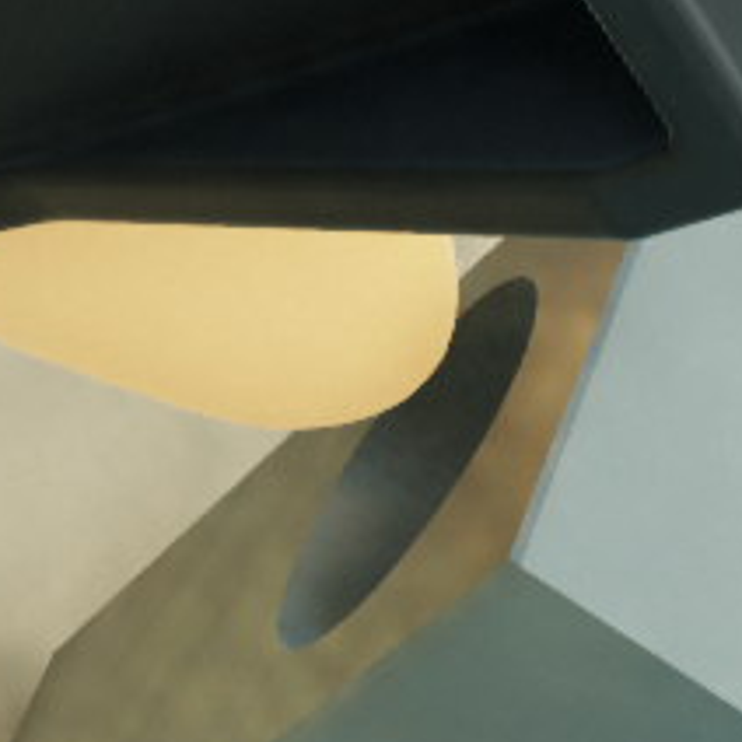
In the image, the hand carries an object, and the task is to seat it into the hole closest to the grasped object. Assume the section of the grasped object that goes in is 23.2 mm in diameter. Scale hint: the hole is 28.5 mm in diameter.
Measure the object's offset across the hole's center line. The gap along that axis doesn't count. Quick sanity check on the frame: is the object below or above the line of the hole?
Above
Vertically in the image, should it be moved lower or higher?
Lower
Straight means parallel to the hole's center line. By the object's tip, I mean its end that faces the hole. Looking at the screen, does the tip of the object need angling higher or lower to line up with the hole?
Higher
